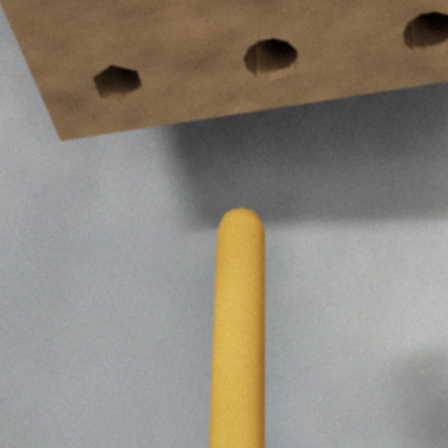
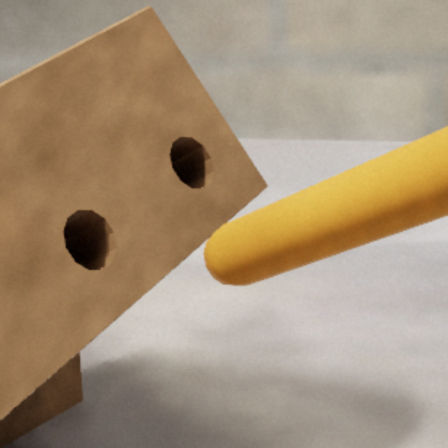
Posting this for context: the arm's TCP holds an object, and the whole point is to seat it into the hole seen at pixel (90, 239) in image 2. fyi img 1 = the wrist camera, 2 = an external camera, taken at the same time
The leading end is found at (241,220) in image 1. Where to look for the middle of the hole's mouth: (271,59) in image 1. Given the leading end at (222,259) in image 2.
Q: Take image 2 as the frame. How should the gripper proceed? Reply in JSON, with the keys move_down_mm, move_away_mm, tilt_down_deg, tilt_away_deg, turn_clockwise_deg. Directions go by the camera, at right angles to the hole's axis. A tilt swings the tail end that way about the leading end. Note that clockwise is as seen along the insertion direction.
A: {"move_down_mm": -8.5, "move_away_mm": 4.6, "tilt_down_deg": -1, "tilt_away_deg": 1, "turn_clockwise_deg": 0}
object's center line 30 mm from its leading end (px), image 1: (237,404)
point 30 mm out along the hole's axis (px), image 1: (273,214)
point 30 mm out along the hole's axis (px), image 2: (256,150)
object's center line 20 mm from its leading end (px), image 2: (373,200)
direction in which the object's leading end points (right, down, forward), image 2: [-0.60, 0.34, 0.72]
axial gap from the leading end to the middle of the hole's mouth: 0.023 m
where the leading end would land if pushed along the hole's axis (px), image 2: (94,316)
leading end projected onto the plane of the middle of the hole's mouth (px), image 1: (242,103)
